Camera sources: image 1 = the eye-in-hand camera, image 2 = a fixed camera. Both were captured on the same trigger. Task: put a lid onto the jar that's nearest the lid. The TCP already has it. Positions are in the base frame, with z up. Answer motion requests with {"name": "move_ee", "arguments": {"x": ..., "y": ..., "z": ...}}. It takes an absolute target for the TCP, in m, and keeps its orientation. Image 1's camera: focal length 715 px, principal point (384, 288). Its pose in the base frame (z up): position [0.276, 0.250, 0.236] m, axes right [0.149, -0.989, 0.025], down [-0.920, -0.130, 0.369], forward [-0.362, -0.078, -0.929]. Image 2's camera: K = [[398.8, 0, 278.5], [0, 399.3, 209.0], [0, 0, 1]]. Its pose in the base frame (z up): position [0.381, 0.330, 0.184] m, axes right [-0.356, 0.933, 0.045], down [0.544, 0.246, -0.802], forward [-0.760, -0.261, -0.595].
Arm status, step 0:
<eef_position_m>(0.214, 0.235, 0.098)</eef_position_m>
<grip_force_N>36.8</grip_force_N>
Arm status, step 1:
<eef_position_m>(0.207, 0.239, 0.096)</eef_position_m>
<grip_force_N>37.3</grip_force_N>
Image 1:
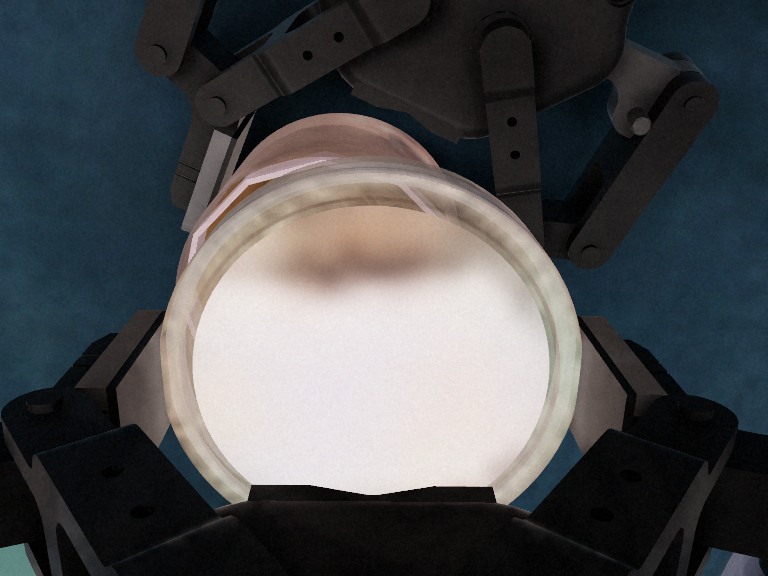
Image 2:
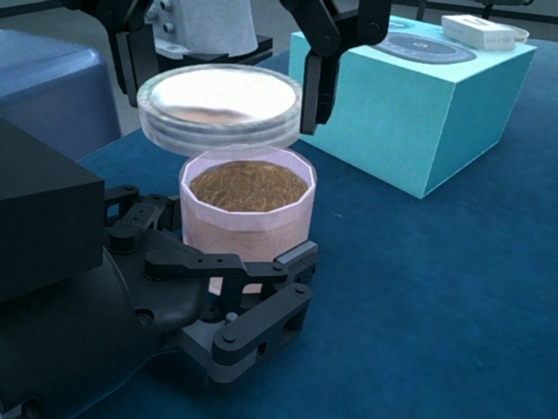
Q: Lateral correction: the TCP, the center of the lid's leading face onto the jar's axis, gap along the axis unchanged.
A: {"name": "move_ee", "arguments": {"x": 0.201, "y": 0.251, "z": 0.096}}

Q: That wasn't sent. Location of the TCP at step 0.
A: (0.214, 0.235, 0.098)
